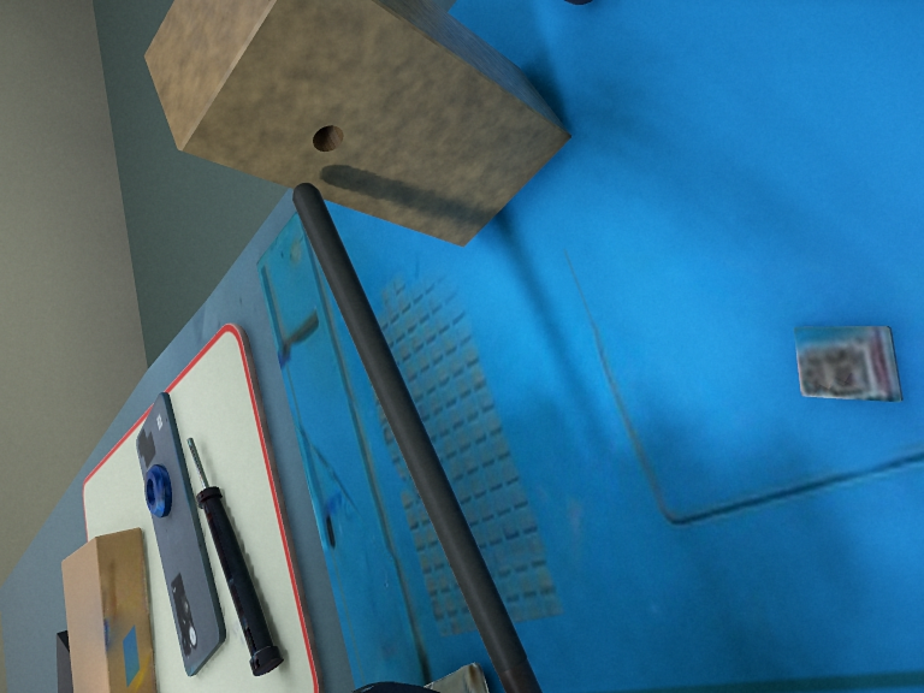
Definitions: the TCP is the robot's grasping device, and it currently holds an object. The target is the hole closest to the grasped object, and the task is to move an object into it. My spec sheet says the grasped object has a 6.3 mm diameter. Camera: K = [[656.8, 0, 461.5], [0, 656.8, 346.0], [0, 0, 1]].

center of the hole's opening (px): [328, 138]
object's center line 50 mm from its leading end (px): [389, 385]
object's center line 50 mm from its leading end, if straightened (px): [386, 366]
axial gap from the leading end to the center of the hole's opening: 7.0 mm
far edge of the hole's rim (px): [333, 149]
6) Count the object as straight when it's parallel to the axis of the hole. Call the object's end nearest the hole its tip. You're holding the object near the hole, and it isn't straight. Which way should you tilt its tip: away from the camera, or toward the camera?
away
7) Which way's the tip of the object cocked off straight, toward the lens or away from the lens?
Toward
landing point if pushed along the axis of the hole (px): [291, 164]
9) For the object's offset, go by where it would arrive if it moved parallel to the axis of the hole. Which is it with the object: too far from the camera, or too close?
Too far from the camera, 2.4 mm.
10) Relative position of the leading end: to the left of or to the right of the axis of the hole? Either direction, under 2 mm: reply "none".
left
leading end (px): [301, 185]
